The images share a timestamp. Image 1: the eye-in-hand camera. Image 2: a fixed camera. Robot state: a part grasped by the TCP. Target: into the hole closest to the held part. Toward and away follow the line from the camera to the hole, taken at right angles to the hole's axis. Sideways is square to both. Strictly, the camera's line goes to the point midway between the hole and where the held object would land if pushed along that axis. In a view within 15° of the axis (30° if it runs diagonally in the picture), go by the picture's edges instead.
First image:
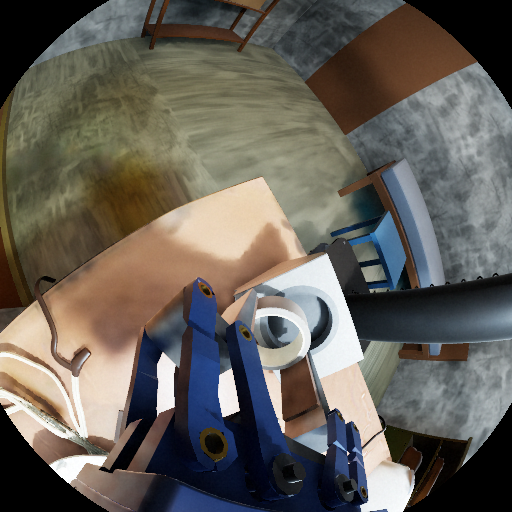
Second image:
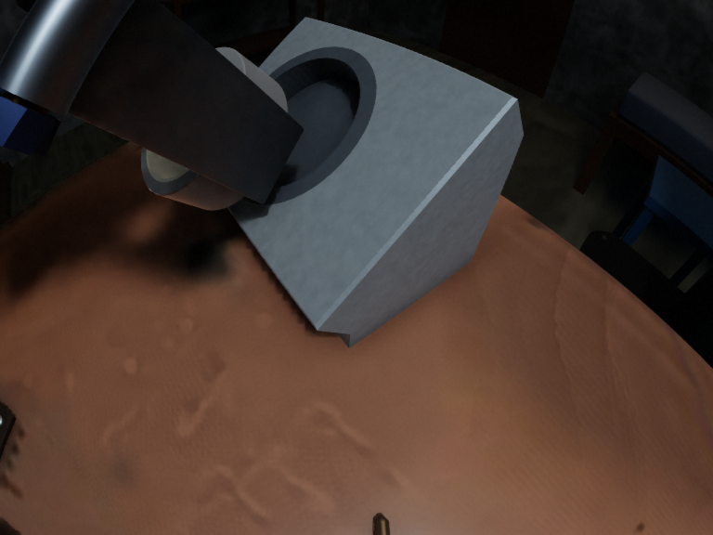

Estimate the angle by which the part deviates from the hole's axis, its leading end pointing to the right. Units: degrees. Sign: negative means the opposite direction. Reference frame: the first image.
1

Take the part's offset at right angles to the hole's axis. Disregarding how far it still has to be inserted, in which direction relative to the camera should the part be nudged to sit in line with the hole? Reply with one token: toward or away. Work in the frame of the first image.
away

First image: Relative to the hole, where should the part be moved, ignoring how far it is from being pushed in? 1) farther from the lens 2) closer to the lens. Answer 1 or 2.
1

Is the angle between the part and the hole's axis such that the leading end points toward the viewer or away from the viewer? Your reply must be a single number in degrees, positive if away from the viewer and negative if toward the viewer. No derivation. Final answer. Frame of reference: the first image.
-6

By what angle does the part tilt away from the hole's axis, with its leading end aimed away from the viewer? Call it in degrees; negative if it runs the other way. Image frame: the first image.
-6
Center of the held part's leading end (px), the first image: x=272, y=327
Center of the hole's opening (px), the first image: x=300, y=324
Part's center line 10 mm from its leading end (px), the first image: x=272, y=335
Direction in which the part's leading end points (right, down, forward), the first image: [0.10, -0.18, 0.98]
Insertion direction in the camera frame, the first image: [0.10, -0.07, 0.99]
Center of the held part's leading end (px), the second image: x=229, y=139
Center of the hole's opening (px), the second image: x=290, y=117
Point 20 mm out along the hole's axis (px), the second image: x=246, y=81
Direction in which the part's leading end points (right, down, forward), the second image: [0.44, 0.12, 0.89]
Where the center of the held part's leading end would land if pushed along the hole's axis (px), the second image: x=244, y=149
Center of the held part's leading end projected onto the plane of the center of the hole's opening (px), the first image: x=272, y=323

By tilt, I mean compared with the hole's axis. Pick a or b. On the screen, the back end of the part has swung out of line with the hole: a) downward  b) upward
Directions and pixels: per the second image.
a

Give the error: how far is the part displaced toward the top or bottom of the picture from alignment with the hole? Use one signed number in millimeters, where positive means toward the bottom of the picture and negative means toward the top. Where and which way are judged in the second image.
+16 mm

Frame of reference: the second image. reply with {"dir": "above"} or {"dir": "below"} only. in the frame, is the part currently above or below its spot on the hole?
{"dir": "below"}
